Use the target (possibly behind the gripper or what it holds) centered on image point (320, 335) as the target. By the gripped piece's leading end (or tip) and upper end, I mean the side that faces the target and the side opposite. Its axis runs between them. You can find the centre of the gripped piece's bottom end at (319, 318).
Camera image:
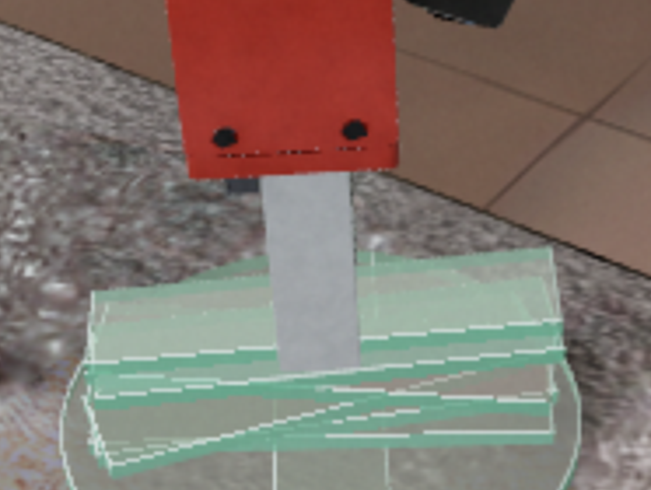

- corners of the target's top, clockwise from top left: (88, 323), (542, 274), (566, 348), (92, 399)
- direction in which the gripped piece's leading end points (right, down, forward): [0.20, 0.76, 0.62]
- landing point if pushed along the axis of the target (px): (320, 336)
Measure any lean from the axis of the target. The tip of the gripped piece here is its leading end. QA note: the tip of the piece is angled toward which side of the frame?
Right
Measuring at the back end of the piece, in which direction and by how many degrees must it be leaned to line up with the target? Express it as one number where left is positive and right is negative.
-4°
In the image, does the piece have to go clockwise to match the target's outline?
No.
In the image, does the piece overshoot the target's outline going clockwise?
Yes.
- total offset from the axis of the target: 0.1 mm
